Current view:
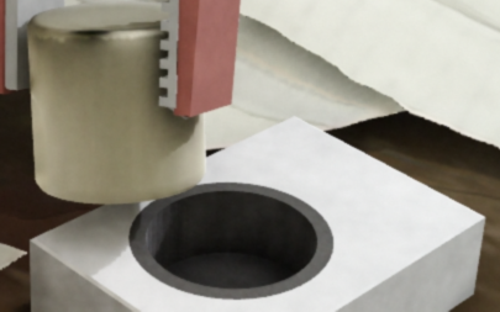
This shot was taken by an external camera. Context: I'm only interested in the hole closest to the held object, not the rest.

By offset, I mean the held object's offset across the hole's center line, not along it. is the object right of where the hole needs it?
no

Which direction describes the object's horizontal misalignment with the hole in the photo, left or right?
Left

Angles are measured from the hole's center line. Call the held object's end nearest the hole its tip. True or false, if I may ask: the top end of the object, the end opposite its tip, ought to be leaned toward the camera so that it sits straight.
True

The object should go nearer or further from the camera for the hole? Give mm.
Nearer, 8.7 mm.

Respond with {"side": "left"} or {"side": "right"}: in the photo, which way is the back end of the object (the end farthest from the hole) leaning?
{"side": "left"}
